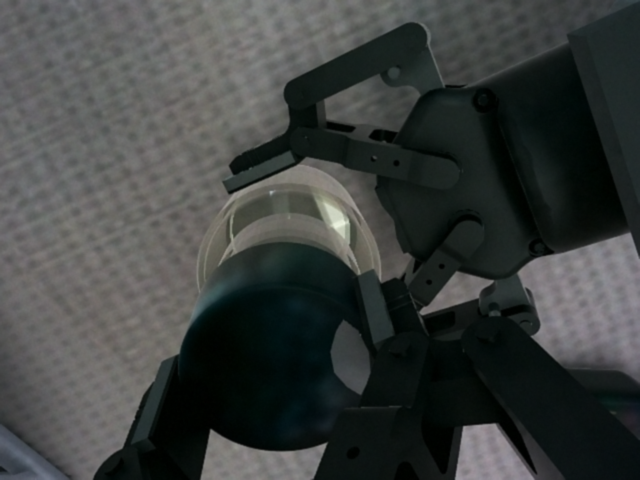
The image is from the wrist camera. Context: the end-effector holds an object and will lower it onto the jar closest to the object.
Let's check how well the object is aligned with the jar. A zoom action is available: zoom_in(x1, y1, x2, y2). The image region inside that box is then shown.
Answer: zoom_in(110, 140, 450, 480)
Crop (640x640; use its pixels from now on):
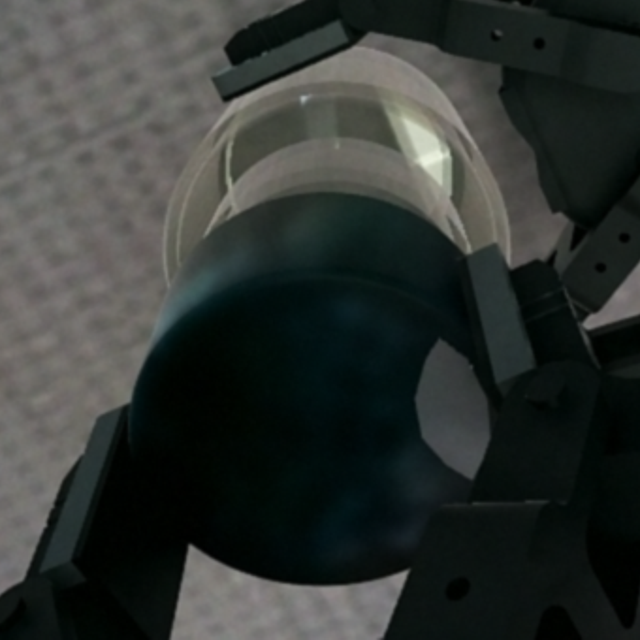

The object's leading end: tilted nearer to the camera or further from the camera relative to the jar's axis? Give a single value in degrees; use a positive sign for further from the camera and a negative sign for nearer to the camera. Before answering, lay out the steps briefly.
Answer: If it were straight, the object would be seen about 23° from end-on
It's seen about 33° from end-on
Its back end leans 33 - 23 = 10° further from the camera, so its leading end points nearer to the camera
Answer: -10

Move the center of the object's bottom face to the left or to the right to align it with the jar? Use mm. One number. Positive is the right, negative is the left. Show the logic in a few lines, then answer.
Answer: Leading end at (328, 343), jar at (334, 313)
Gap along the axis ≈ 6.0 mm
Pushed straight on, it lands at (328, 330)
Its miss has a component of 4.6 px to the left
Scale that way ≈ 5.42 px/mm
Offset = 4.6 / 5.42 = 0.8 mm
Answer: 0.8

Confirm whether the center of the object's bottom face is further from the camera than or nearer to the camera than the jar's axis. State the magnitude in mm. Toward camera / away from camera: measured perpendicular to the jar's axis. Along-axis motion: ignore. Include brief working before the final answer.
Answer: Leading end at (328, 343), jar at (334, 313)
Gap along the axis ≈ 6.0 mm
Pushed straight on, it lands at (328, 330)
Its miss has a component of 17.4 px further from the camera
Scale that way ≈ 5.05 px/mm
Offset = 17.4 / 5.05 = 3.4 mm
Answer: 3.4 mm further

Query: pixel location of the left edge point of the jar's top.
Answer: (182, 304)

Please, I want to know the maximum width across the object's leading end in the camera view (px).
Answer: 334

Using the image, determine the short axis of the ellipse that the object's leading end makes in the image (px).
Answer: 284

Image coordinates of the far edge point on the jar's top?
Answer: (325, 449)

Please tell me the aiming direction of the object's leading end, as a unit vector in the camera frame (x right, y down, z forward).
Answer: [-0.04, -0.40, 0.92]

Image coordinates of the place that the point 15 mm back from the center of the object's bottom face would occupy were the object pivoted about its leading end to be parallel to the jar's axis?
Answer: (325, 380)

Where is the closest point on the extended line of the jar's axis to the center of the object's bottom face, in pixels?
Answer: (333, 325)
